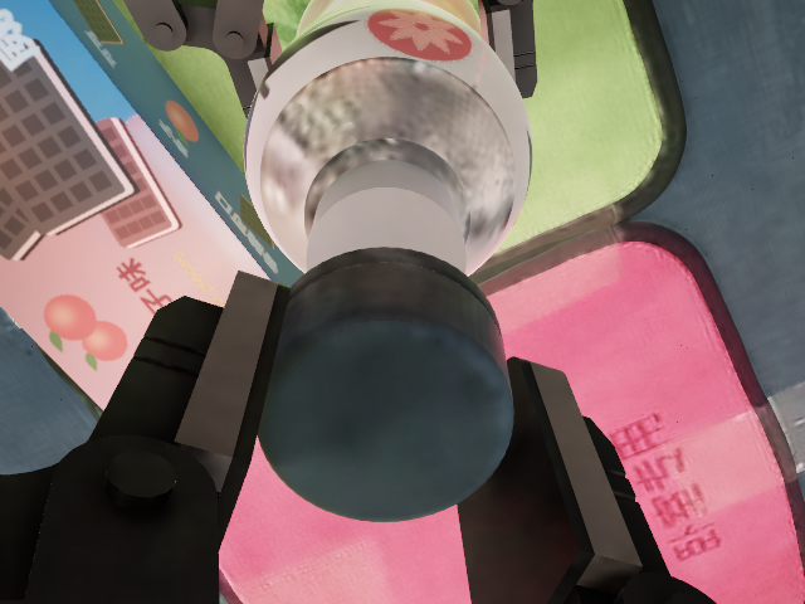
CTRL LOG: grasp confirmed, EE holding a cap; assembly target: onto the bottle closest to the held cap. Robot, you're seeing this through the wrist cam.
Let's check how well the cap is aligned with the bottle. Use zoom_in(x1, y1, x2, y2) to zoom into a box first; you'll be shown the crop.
zoom_in(190, 60, 620, 490)
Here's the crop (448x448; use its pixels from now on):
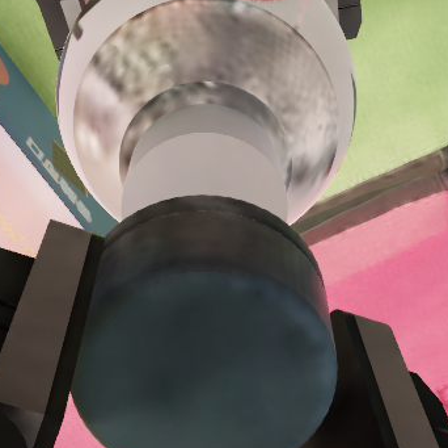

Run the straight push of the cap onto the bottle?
Not yet. Swing the cap's rear end 3 degrees to the near side, pivoting on its leading end. Then push it straight on.
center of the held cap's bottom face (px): [202, 303]
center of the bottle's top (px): [204, 212]
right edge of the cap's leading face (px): [324, 304]
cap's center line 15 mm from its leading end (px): [203, 373]
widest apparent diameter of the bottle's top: 166 px
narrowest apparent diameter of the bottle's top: 153 px
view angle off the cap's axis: 32 degrees
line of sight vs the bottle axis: 24 degrees
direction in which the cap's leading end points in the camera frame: [-0.02, -0.48, 0.87]

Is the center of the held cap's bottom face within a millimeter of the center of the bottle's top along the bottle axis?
no
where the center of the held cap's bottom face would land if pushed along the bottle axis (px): [204, 212]
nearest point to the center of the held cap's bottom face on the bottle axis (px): [203, 303]
